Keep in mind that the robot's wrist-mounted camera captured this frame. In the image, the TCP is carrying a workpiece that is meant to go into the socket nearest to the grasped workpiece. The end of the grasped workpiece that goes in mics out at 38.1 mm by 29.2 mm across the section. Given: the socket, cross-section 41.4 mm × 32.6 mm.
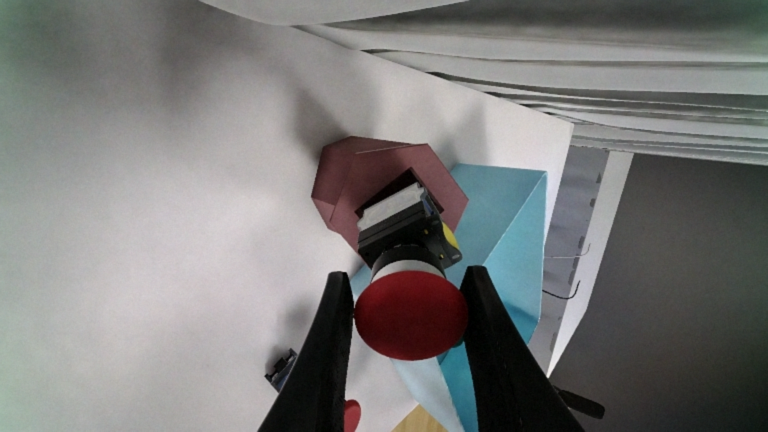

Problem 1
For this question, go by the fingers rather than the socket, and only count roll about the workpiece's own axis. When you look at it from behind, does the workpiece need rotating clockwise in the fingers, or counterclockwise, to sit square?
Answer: clockwise
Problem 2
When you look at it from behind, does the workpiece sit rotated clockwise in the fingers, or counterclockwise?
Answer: counterclockwise
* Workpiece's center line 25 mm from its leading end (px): (404, 241)
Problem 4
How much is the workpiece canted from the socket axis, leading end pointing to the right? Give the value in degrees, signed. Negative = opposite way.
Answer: 4
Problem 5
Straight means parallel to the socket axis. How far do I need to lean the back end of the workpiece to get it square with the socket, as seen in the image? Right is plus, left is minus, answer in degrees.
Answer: 4°
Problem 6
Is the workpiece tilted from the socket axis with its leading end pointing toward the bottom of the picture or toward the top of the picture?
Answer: Up
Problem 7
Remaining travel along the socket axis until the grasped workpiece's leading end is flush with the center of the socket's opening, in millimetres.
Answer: Can't tell exactly when looking along the axis: probably 6 to 25 mm. A look from the side would settle it.
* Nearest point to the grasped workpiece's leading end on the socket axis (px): (402, 215)
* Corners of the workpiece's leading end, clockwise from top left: (361, 209), (418, 179), (443, 222), (389, 248)
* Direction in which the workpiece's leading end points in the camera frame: [0.02, -0.47, 0.88]
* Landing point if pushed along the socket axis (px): (400, 211)
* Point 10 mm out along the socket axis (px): (401, 214)
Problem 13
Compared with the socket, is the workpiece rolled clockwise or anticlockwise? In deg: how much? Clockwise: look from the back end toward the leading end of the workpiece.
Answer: 7° clockwise
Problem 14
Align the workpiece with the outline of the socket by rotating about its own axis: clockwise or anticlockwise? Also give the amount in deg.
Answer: 7° anticlockwise
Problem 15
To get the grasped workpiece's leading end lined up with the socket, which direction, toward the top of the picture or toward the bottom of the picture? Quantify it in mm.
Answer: 0 mm
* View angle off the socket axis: 13°
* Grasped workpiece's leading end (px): (403, 216)
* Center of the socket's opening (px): (399, 211)
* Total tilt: 16°
